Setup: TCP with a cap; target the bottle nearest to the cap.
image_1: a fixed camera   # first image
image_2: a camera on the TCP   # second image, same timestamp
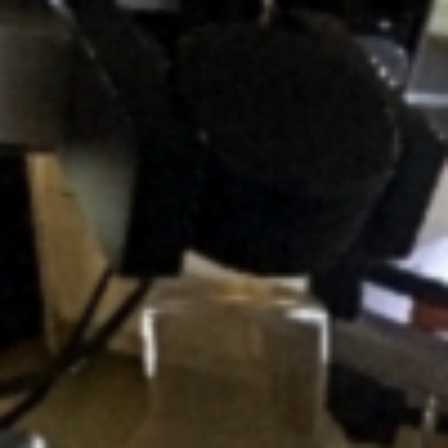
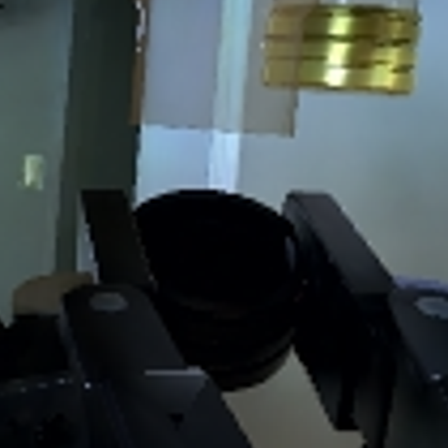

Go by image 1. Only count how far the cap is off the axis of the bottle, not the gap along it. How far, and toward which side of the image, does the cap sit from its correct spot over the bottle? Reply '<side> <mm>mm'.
right 1.9mm
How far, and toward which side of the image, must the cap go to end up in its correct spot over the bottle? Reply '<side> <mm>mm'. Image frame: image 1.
left 1.9mm
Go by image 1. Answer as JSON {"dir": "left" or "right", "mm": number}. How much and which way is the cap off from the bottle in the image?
{"dir": "right", "mm": 1.9}
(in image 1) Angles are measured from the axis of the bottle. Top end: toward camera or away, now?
toward
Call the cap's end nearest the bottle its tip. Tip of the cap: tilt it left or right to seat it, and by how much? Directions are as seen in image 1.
Right by 15°
